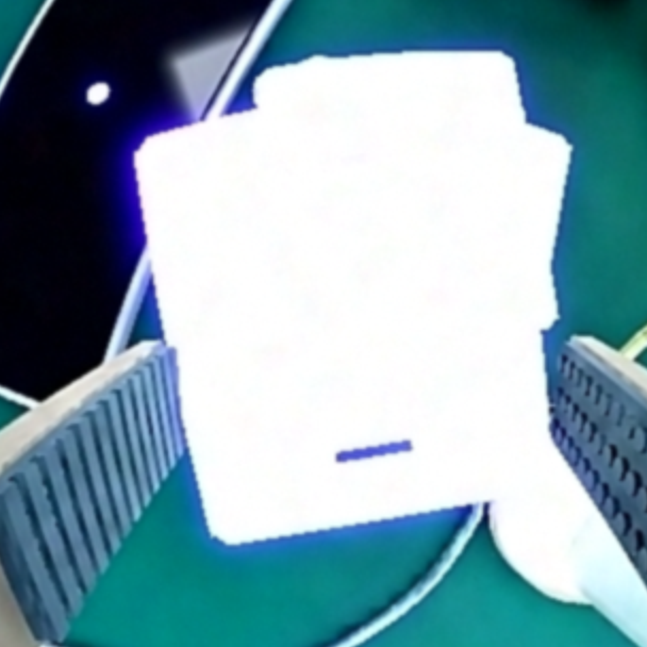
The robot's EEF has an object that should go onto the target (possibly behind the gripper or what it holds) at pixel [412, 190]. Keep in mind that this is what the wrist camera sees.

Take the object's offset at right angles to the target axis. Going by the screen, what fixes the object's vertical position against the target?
Bring it higher

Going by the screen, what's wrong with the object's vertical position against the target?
It's low

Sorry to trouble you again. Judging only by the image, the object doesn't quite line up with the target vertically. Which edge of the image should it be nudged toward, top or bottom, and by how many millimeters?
Top, 30.5 mm

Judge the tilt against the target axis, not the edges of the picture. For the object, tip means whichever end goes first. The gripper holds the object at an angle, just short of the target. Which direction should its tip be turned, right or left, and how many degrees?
Left, 3 degrees

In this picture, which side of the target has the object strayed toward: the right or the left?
It has strayed toward the left.
